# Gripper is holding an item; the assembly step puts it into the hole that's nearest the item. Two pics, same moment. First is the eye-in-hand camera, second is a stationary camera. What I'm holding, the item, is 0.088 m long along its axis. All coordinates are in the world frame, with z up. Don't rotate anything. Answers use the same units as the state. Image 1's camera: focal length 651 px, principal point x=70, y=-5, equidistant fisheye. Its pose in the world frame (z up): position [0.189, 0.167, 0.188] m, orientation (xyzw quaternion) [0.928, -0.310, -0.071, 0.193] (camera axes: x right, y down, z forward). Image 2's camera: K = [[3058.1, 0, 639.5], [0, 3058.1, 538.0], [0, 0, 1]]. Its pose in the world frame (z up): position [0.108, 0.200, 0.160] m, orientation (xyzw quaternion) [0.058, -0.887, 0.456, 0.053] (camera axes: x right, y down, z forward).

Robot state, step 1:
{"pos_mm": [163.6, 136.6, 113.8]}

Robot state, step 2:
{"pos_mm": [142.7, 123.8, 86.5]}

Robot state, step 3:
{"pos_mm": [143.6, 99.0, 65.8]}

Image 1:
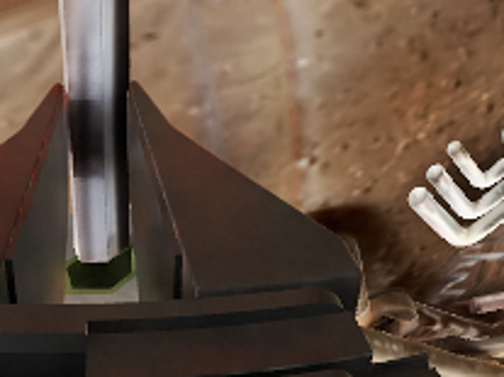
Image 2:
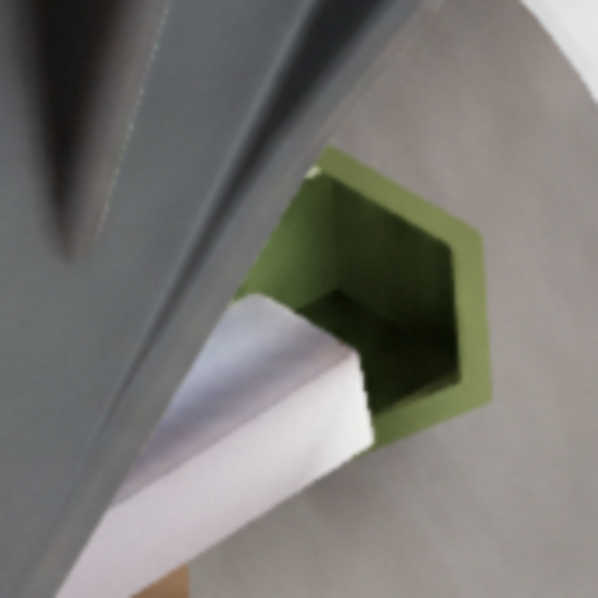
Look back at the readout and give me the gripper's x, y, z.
[143.6, 99.0, 65.8]
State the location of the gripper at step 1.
[163.6, 136.6, 113.8]
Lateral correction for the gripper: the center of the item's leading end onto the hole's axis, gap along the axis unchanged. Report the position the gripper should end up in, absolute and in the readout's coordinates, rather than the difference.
[143.5, 99.1, 69.2]
